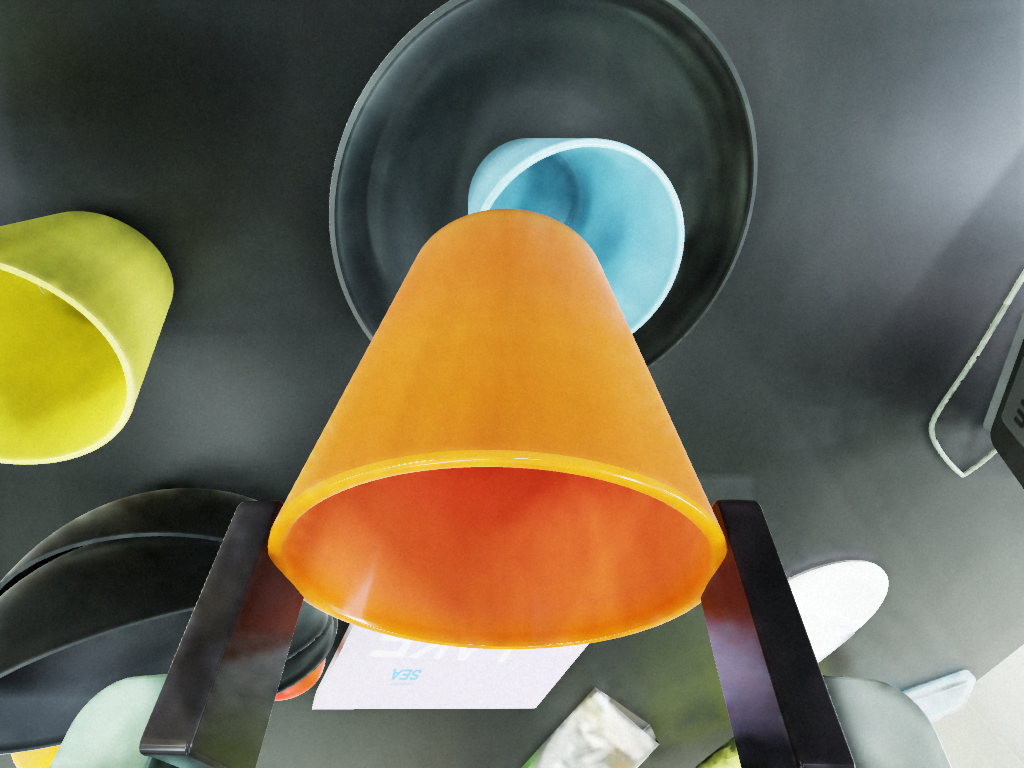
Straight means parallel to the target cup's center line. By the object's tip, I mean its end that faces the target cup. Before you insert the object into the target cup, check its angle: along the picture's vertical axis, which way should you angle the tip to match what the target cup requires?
Down
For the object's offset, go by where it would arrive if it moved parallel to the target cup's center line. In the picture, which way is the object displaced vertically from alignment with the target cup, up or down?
Up
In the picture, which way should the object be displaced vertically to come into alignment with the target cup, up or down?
Down
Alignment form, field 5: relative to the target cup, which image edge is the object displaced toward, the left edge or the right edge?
Left edge
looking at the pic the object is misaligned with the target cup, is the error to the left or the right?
to the left
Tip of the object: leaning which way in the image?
Right
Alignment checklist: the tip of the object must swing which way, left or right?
left
